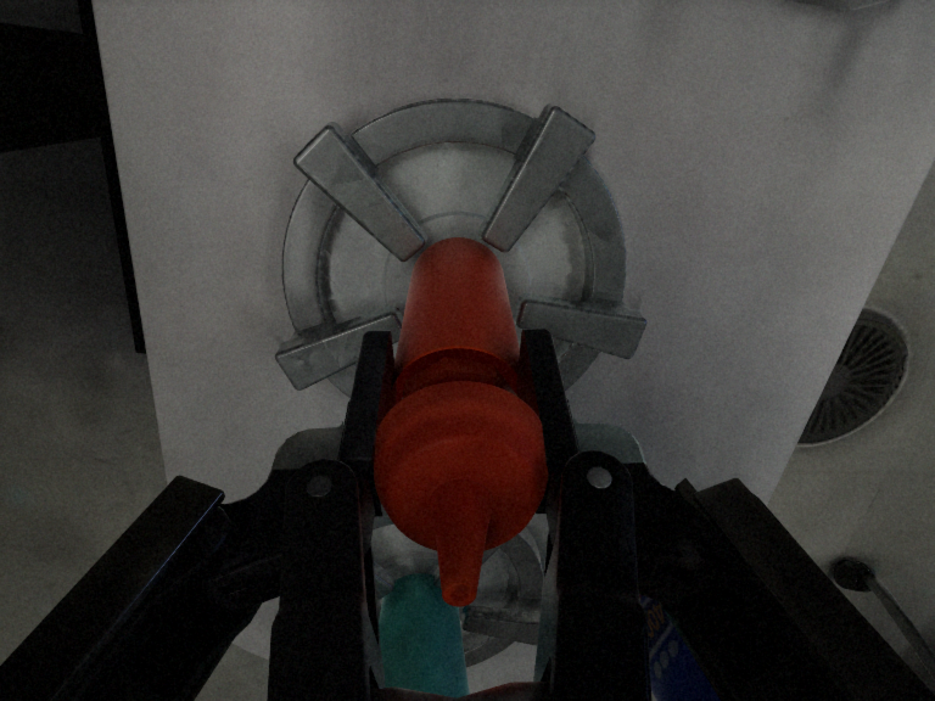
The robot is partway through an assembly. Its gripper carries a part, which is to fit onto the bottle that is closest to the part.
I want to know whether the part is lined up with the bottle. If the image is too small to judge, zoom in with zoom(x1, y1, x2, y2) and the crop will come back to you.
zoom(330, 240, 680, 590)
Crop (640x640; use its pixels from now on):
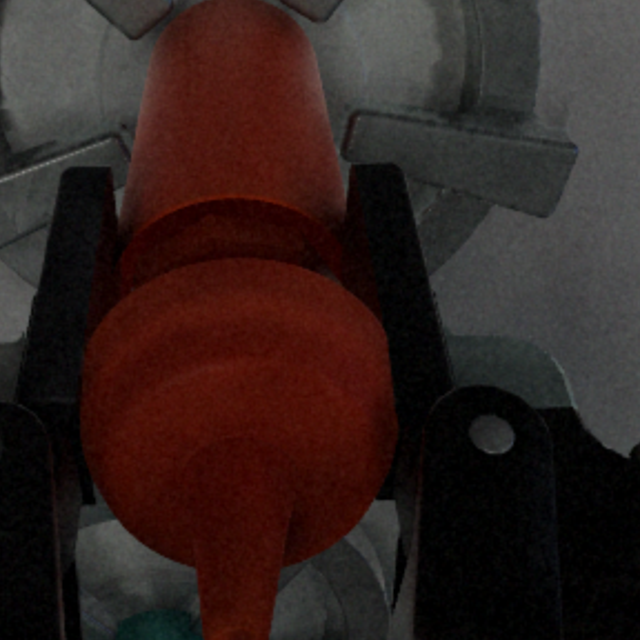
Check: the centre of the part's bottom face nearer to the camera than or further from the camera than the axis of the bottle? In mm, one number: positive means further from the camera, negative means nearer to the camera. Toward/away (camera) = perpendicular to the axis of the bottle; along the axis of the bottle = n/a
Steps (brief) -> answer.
Leading end at (239, 394), bottle at (235, 339)
Gap along the axis ≈ 14.6 mm
Pushed straight on, it lands at (234, 321)
Its miss has a component of 18.0 px nearer to the camera
Scale that way ≈ 6.71 px/mm
Offset = 18.0 / 6.71 = 2.7 mm
So: -2.7
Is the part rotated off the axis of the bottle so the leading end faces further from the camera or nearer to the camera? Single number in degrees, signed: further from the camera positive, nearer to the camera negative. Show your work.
Leading end at (239, 394)
30 mm back along its center line: (250, 618)
If it were straight, that would be at (256, 619)
The difference has a component of 1.2 px nearer to the camera
At about 8.56 px/mm, that's 1.2 / 8.56 = 0.1 mm
Its back end leans asin(0.1 / 30) = 0° that way
So: 0
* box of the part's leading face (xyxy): [78, 254, 397, 515]
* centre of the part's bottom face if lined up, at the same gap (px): (241, 413)
